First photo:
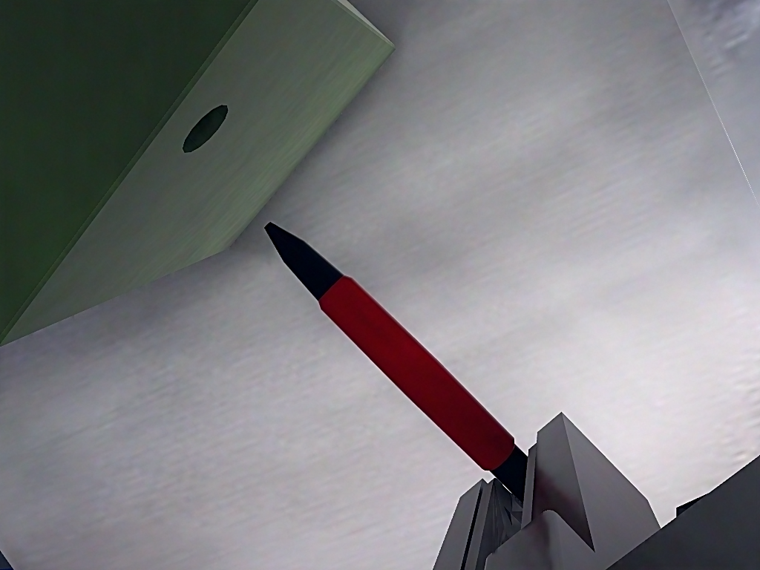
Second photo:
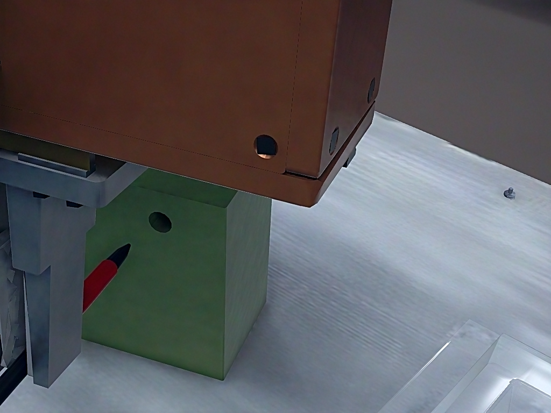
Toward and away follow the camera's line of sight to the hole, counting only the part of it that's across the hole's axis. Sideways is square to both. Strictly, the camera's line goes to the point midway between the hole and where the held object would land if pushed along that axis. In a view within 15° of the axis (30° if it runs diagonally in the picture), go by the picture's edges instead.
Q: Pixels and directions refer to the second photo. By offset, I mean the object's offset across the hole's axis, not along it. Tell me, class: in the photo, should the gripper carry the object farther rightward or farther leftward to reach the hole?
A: It should carry it farther rightward.
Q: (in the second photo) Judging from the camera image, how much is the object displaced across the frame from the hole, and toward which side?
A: 3 mm toward the left
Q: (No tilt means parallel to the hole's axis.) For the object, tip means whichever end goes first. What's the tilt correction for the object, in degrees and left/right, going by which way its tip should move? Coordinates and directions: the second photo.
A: 2° left
